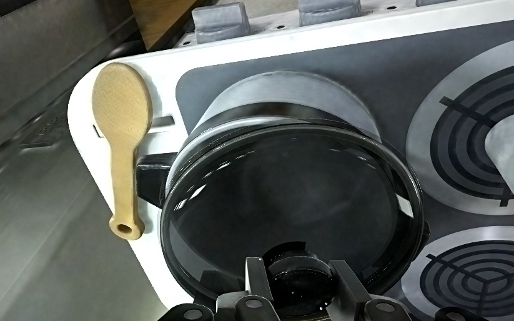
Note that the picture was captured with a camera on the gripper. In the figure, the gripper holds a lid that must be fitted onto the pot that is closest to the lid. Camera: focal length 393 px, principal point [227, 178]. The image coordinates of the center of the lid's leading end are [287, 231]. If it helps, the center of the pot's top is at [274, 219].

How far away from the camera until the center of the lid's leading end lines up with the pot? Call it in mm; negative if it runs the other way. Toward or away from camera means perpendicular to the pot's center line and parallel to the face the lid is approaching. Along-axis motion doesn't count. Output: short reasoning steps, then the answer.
Leading end at [287, 231], pot at [274, 219]
Gap along the axis ≈ 24.6 mm
Pushed straight on, it lands at [291, 196]
Its miss has a component of 25.2 px nearer to the camera
Scale that way ≈ 1.38 px/mm
Offset = 25.2 / 1.38 = 18.3 mm
Final answer: 18.3
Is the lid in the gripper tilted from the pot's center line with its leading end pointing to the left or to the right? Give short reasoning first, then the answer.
Leading end at [287, 231]
30 mm back along its center line: [297, 283]
If it were straight, that would be at [280, 284]
The difference has a component of 16.3 px to the right
At about 2.51 px/mm, that's 16.3 / 2.51 = 6.5 mm
Its rear end leans asin(6.5 / 30) = 13° that way, so its leading end points to the left
Final answer: left
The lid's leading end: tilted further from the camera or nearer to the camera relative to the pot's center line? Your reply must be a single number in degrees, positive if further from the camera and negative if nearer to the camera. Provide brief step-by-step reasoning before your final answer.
Leading end at [287, 231]
30 mm back along its center line: [297, 283]
If it were straight, that would be at [280, 284]
The difference has a component of 2.0 px nearer to the camera
At about 1.5 px/mm, that's 2.0 / 1.5 = 1.3 mm
Its rear end leans asin(1.3 / 30) = 2° that way, so its leading end points further from the camera
Final answer: 2
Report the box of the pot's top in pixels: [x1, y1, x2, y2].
[164, 118, 398, 289]
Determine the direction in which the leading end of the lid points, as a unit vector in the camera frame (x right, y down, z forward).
[-0.01, -0.60, 0.80]
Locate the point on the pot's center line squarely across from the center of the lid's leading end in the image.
[268, 253]
